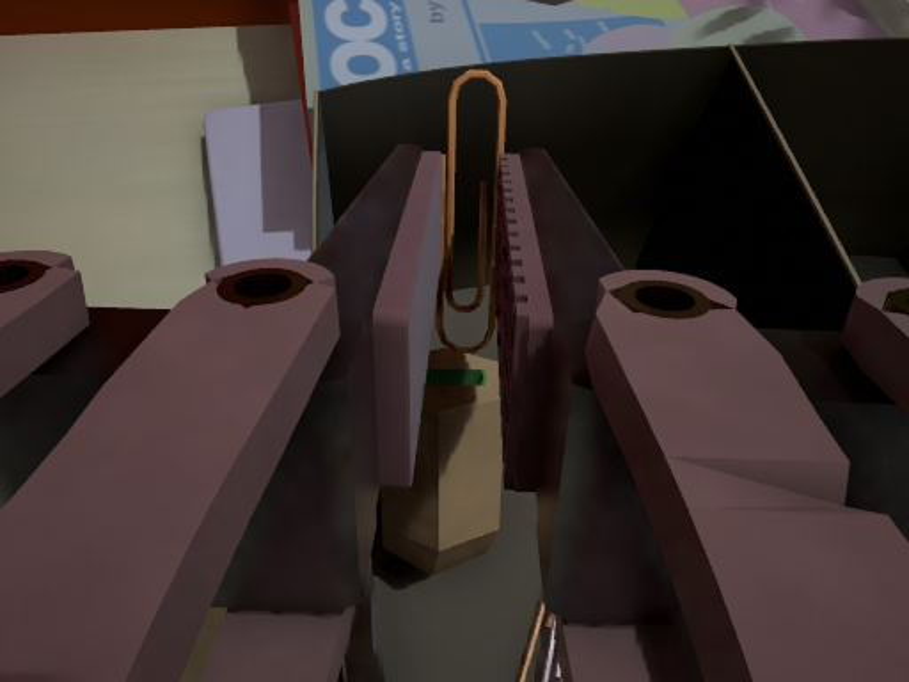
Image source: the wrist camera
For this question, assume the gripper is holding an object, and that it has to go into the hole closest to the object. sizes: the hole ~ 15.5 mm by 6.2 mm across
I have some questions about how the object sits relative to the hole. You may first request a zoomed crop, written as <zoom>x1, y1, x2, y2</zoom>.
<zoom>320, 170, 650, 500</zoom>
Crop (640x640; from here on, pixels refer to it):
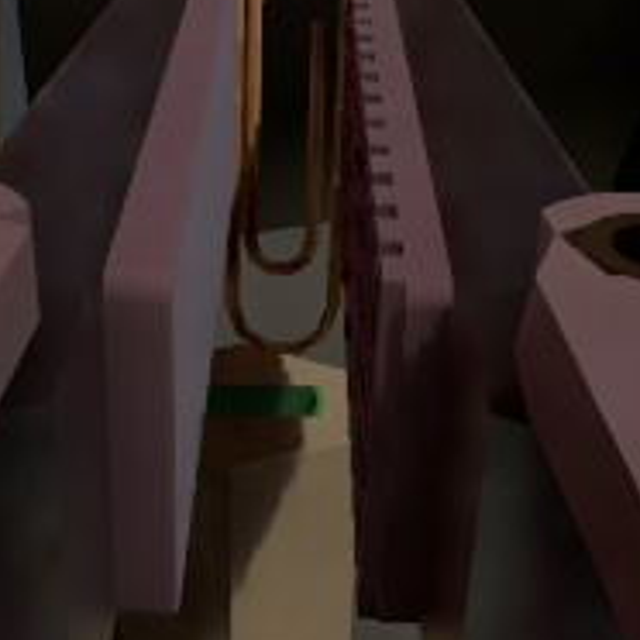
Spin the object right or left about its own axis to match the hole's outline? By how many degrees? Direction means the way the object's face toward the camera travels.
right, 1°
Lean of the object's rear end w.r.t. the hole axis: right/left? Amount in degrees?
right, 1°
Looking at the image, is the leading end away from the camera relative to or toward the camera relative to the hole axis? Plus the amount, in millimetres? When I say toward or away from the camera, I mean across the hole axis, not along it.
toward, 3 mm
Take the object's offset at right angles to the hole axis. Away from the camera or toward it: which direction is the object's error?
Toward the camera.
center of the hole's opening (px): (237, 399)
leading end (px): (281, 353)
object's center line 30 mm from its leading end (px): (291, 27)
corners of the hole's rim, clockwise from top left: (160, 383), (317, 386), (318, 415), (154, 412)
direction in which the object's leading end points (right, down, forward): [-0.02, 0.91, 0.41]
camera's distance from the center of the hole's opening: 12.6 cm
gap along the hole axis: 6 mm
